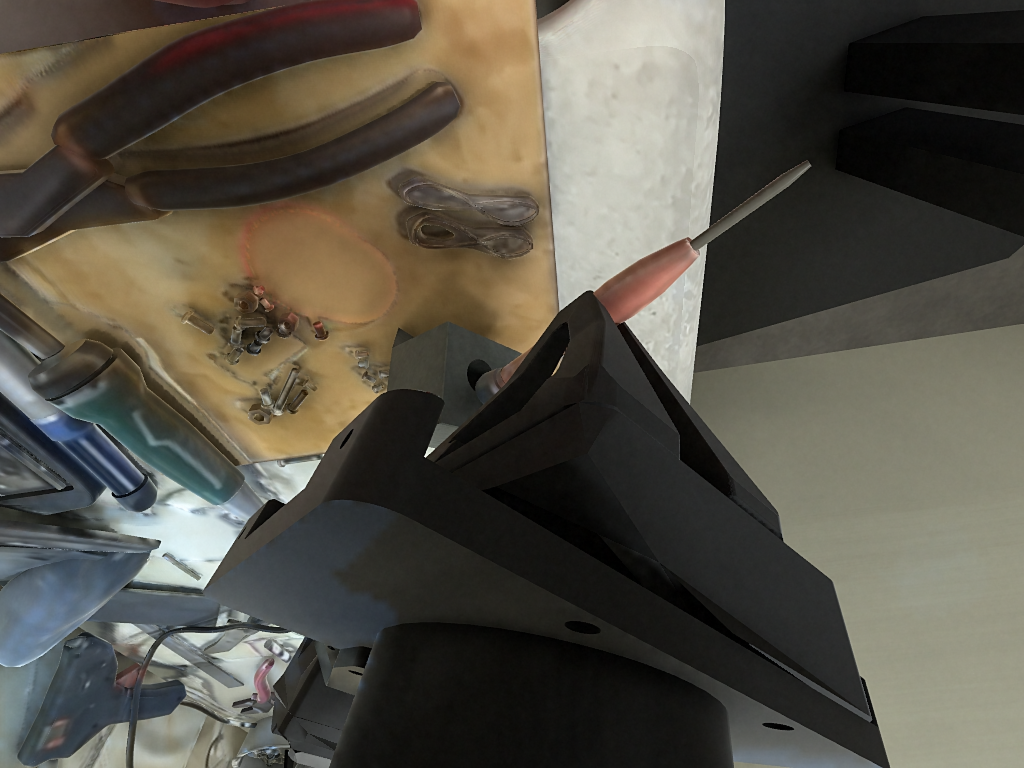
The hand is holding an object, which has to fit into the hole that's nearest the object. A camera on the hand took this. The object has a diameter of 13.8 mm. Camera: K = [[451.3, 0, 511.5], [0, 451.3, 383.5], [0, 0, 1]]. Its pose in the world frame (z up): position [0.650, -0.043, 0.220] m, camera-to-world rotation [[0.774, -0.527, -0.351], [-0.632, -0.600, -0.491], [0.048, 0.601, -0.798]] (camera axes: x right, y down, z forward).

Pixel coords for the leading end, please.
(486, 394)
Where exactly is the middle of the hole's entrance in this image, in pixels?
(480, 376)
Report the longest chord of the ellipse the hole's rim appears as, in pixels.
36 px
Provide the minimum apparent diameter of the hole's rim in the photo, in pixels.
26 px
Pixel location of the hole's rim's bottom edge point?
(486, 394)
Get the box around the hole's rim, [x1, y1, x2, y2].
[467, 359, 494, 394]
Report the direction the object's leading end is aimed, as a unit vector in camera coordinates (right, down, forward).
[-0.61, 0.43, 0.67]
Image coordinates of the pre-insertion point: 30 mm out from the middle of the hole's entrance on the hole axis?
(537, 358)
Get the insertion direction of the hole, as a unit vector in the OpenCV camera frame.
[-0.72, 0.21, 0.67]
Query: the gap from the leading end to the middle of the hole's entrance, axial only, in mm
3.7 mm
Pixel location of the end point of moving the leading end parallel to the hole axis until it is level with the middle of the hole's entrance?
(480, 396)
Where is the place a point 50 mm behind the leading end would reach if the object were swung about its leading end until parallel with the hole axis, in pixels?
(594, 364)
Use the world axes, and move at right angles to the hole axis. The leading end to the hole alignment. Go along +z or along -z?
-z
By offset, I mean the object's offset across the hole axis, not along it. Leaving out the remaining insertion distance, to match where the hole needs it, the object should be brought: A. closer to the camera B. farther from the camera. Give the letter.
B
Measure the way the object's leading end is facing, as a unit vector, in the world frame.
[-0.93, -0.20, -0.31]
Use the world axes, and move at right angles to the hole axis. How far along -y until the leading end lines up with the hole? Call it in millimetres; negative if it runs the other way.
-3.3
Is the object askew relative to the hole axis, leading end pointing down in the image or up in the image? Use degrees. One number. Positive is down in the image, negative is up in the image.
14
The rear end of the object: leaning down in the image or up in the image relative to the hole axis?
Up
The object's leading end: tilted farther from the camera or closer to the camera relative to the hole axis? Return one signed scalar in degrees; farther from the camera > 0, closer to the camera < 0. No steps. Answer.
1
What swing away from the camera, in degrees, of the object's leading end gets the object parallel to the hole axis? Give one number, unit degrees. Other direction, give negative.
-1
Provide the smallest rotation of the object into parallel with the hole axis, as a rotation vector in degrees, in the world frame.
[5, -8, -10]
